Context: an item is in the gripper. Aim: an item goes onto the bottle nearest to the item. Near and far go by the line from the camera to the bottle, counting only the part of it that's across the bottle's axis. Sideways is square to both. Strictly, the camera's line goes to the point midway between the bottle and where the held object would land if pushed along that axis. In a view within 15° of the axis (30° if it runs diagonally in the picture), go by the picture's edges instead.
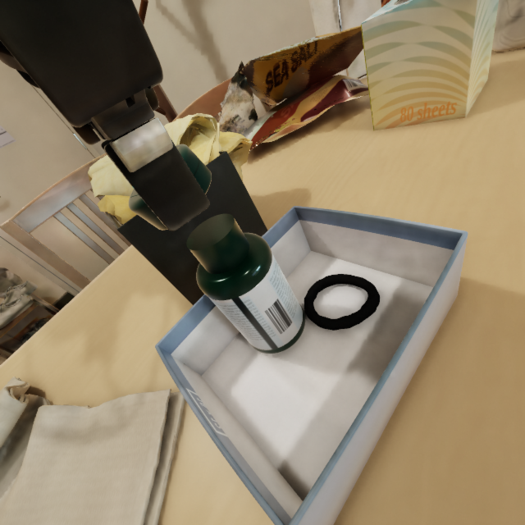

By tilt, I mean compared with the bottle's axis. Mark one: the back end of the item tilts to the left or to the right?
left

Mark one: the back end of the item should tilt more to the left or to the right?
right

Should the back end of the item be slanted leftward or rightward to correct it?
It should be slanted rightward.

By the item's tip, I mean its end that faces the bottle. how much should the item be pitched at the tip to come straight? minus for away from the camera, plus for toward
+2°

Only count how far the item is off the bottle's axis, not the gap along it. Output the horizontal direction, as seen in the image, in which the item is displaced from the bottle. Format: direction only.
left

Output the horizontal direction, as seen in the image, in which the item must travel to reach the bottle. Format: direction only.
right
